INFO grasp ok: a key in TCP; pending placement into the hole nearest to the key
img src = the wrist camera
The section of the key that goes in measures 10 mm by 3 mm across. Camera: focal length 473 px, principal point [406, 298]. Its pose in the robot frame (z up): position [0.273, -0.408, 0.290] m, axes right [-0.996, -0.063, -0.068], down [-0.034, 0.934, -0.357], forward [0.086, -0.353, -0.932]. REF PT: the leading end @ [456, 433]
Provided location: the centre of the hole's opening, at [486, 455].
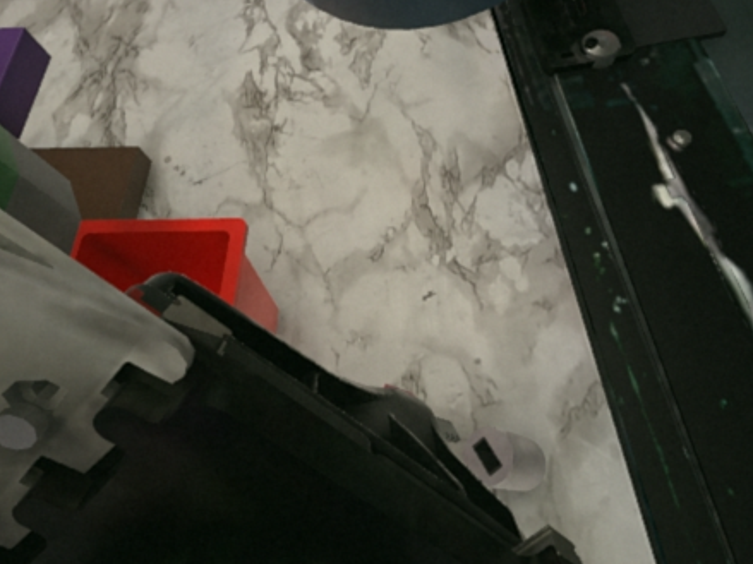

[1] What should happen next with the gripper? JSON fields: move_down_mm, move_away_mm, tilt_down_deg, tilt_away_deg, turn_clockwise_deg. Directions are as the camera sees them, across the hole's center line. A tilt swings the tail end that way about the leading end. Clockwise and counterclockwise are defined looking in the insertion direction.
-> {"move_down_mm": 6.8, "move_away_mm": -1.4, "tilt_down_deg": 0, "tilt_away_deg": 1, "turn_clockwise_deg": -1}
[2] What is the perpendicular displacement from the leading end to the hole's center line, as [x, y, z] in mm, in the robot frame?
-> [0.0, 6.9, 0.2]
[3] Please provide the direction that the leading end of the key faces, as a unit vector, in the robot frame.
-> [-0.54, 0.03, -0.84]
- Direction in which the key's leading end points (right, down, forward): [0.59, 0.35, 0.73]
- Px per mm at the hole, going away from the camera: 1.9
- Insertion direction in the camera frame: [0.61, 0.34, 0.72]
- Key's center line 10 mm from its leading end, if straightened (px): [444, 429]
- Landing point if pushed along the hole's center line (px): [486, 440]
